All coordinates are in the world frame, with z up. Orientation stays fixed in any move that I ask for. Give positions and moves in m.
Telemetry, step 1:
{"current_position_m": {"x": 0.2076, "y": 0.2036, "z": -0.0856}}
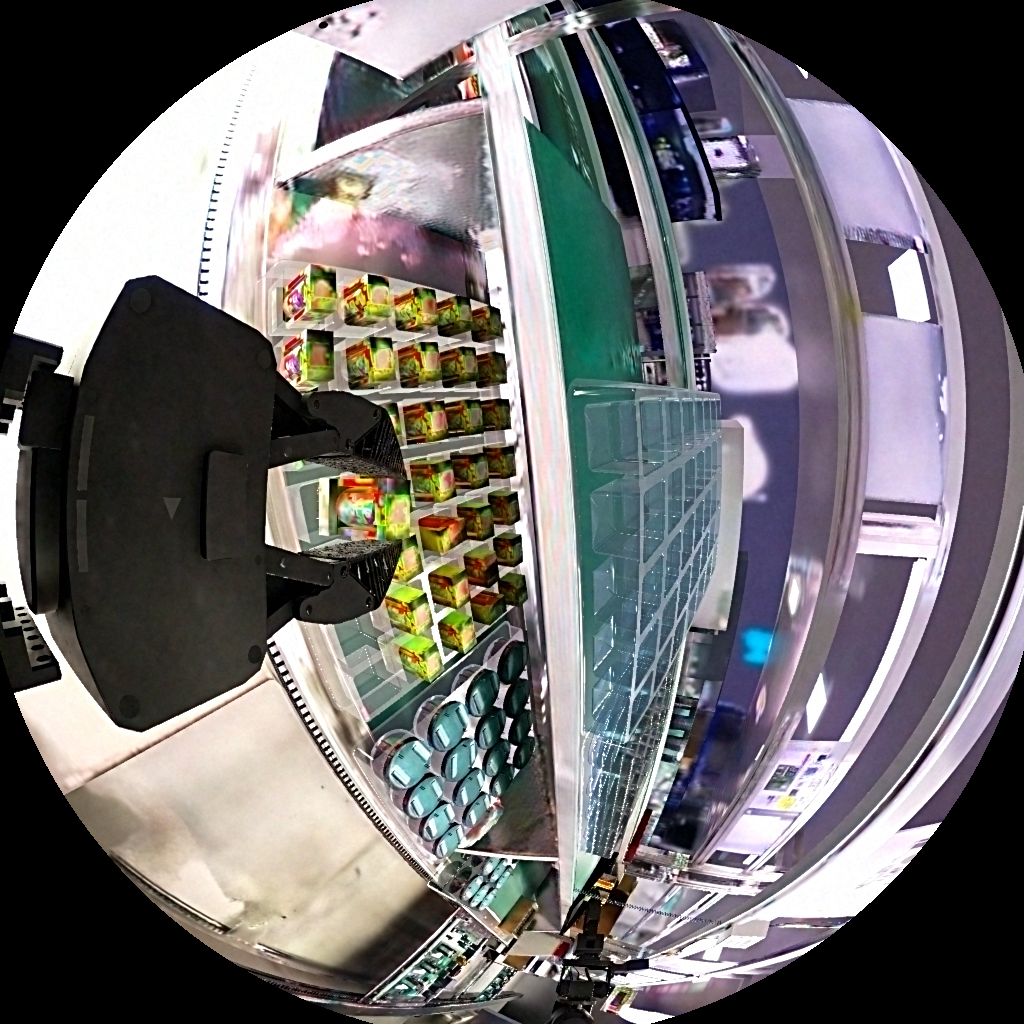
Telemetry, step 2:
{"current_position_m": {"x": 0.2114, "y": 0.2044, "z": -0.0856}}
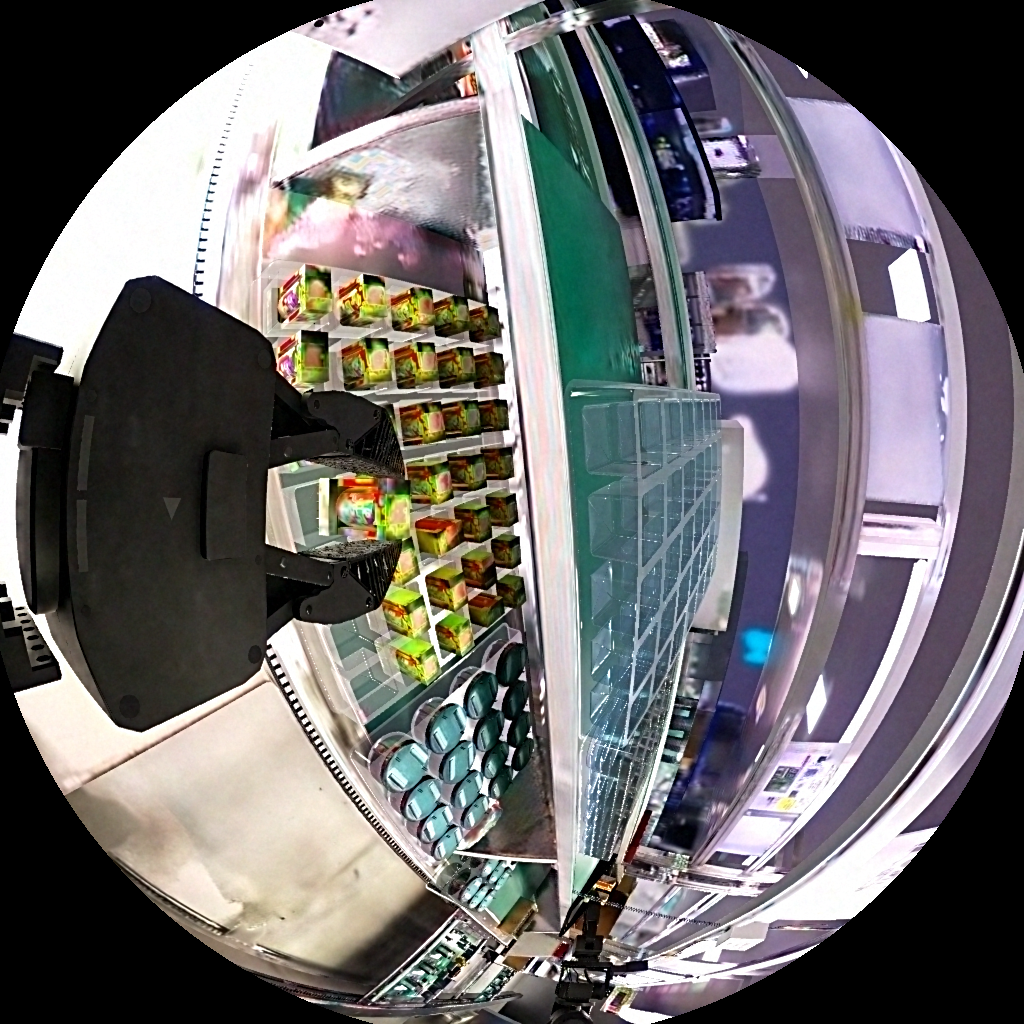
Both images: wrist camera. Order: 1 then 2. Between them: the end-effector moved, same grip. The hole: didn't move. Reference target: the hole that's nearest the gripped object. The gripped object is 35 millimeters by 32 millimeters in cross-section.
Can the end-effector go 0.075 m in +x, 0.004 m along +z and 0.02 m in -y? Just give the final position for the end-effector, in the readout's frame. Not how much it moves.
{"x": 0.2864, "y": 0.1844, "z": -0.0816}
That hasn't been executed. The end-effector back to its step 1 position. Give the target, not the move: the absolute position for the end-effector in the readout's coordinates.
{"x": 0.2076, "y": 0.2036, "z": -0.0856}
